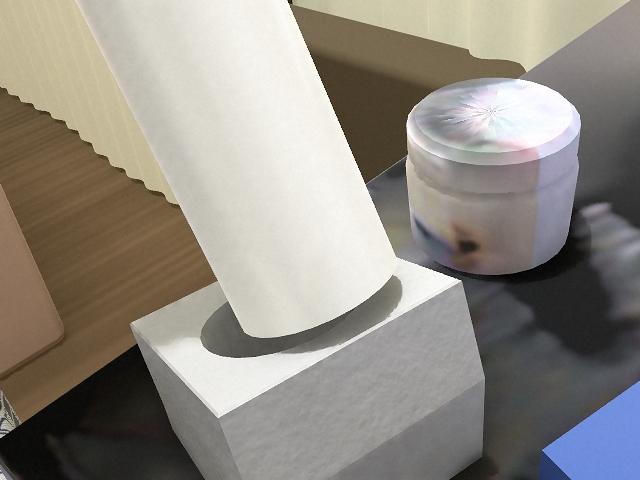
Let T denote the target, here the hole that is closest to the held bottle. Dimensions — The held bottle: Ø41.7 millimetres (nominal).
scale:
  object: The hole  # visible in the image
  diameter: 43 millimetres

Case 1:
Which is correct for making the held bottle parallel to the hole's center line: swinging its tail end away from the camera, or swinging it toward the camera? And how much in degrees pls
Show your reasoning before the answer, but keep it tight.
If it were straight, the held bottle would be seen about 66° from end-on
It's seen about 70° from end-on
Its tail end leans 70 - 66 = 4° away from the camera, so its leading end points toward the camera
Answer: 4° toward

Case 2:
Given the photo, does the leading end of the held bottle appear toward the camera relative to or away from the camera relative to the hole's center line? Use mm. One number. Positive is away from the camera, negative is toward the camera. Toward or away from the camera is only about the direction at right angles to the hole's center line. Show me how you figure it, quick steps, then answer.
Leading end at (318, 290), hole at (280, 310)
Gap along the axis ≈ 5.2 mm
Pushed straight in, it lands at (323, 308)
Its miss has a component of 11.3 px toward the camera
Scale that way ≈ 1.68 px/mm
Offset = 11.3 / 1.68 = 6.7 mm
Answer: -6.7

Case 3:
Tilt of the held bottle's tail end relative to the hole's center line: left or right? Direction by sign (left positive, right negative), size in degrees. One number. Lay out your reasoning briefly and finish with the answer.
Leading end at (318, 290)
50 mm back along its center line: (231, 103)
If it were straight, that would be at (256, 95)
The difference has a component of 26.4 px left
At about 4.42 px/mm, that's 26.4 / 4.42 = 6.0 mm
Its tail end leans asin(6.0 / 50) = 7° that way, so its leading end points right
Answer: 7

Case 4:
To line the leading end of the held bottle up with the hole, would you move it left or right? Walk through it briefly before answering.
Leading end at (318, 290), hole at (280, 310)
Gap along the axis ≈ 5.2 mm
Pushed straight in, it lands at (323, 308)
Its miss has a component of 42.2 px right
Scale that way ≈ 3.94 px/mm
Offset = 42.2 / 3.94 = 10.7 mm
Answer: Left

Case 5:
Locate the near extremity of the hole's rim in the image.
(290, 348)

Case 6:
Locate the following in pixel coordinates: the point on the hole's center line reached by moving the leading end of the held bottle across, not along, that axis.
(274, 293)
